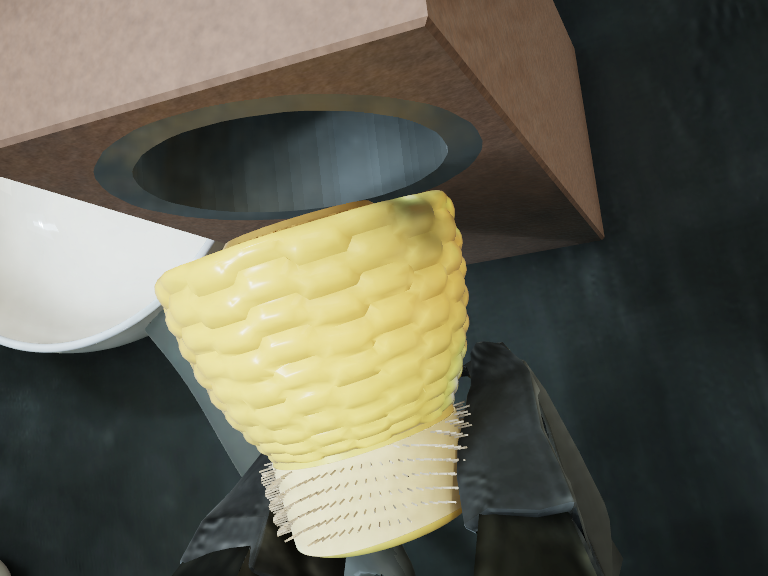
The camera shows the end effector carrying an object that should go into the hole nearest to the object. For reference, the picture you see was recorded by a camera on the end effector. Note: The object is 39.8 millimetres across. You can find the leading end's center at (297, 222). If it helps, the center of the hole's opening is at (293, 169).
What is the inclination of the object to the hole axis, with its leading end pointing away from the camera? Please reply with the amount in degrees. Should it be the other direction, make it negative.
-10.0

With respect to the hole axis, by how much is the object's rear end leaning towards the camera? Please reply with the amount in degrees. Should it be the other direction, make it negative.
-10.0

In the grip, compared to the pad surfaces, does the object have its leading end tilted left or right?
Left

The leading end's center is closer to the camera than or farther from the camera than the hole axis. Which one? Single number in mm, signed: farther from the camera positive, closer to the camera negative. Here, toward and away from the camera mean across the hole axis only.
-2.5

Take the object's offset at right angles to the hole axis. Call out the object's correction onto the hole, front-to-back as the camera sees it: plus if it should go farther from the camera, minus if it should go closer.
+2.5 mm

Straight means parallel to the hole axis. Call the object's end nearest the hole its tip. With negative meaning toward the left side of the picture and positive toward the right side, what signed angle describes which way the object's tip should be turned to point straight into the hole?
+11.6°

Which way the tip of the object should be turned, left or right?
It should be turned to the right.

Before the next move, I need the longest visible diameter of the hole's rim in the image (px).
316 px

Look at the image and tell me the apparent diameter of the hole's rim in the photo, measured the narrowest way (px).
98 px

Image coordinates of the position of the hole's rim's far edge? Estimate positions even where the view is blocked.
(297, 210)

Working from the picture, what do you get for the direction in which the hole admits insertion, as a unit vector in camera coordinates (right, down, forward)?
[-0.11, -0.98, 0.16]

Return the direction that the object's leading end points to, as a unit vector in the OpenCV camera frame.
[-0.30, -0.95, -0.03]

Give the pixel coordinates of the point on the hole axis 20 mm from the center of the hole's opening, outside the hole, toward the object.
(308, 316)

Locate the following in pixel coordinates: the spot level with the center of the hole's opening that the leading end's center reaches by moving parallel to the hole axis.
(291, 164)

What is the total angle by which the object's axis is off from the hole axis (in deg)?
15.3 degrees
